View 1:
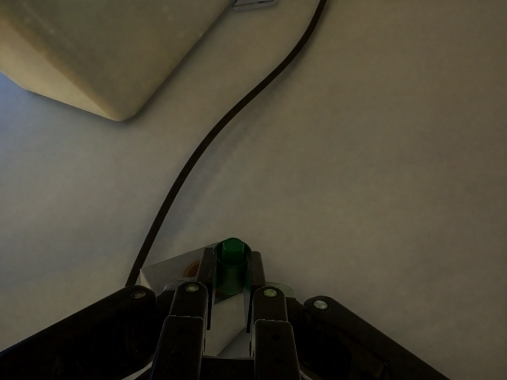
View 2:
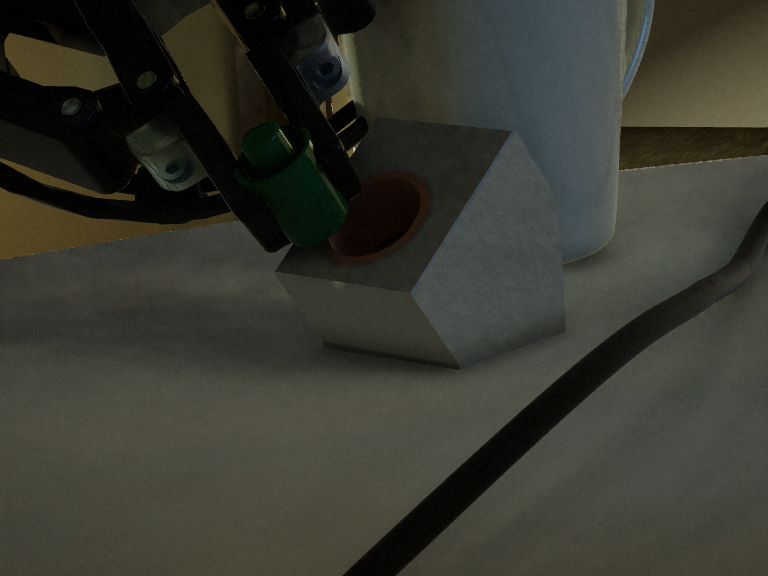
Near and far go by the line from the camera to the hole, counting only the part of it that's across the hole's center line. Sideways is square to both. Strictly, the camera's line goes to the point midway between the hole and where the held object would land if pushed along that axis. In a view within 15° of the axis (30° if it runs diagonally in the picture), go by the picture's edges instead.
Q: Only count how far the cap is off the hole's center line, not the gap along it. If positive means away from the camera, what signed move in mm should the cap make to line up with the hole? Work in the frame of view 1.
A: +6.4 mm
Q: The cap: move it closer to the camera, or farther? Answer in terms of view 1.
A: Farther
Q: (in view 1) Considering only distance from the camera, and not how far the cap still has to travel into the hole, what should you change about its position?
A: Move it farther from the camera
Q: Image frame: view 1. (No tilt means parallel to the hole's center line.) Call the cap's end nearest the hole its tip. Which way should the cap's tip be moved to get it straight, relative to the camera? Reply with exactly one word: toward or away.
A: toward
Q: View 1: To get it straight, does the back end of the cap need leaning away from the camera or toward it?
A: Away from the camera
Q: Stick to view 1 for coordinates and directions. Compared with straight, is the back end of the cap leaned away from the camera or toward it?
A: Toward the camera
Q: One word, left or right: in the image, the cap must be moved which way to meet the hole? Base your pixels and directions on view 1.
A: left
